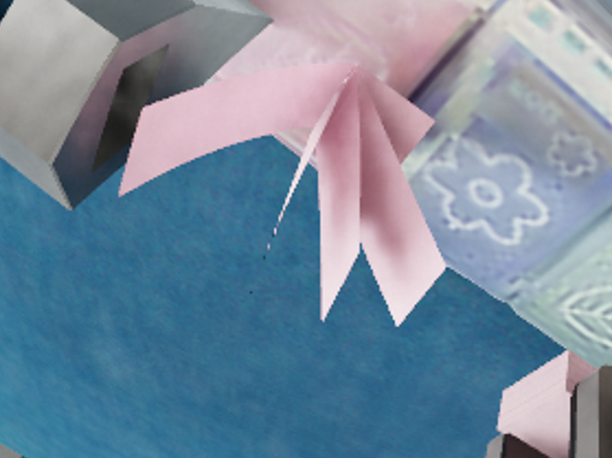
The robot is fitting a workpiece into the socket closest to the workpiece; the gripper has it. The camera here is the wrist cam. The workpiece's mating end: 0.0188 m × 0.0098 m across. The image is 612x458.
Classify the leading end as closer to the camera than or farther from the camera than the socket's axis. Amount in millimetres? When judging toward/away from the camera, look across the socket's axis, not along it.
closer, 2 mm
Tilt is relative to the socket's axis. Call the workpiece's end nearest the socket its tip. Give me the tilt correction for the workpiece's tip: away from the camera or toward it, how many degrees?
Away from the camera, 5°
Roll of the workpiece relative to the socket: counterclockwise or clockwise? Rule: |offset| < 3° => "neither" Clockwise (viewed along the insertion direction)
counterclockwise
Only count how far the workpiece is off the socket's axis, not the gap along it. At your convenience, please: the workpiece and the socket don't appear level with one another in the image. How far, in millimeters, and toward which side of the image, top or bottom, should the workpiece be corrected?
Toward the top, 1 mm
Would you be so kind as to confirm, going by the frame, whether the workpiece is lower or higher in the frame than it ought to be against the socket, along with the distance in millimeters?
Lower, 1 mm
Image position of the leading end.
x=531, y=390
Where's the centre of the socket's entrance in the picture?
x=128, y=108
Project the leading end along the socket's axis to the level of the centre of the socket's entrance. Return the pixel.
x=122, y=110
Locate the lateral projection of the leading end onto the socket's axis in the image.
x=531, y=385
